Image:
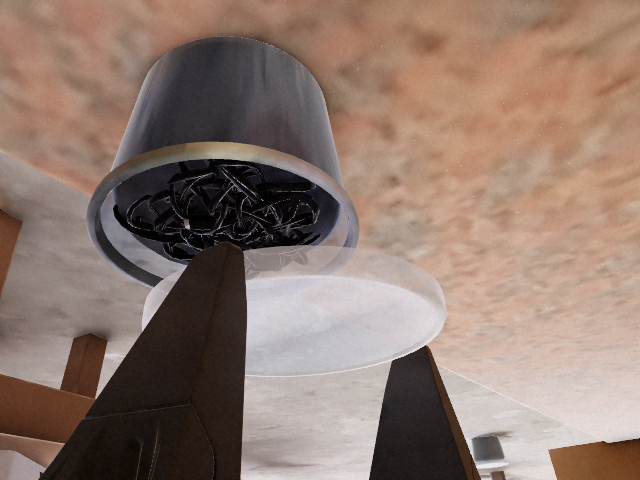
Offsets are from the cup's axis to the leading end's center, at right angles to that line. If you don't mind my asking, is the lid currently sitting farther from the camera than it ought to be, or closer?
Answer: farther

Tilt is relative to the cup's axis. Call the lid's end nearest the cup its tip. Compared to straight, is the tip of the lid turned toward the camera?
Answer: Yes

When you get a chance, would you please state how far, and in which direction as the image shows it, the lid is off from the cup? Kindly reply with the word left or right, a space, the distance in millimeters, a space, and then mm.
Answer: right 19.8 mm

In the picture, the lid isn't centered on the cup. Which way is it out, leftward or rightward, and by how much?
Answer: Rightward, 19.8 mm

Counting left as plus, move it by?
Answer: 19.8 mm
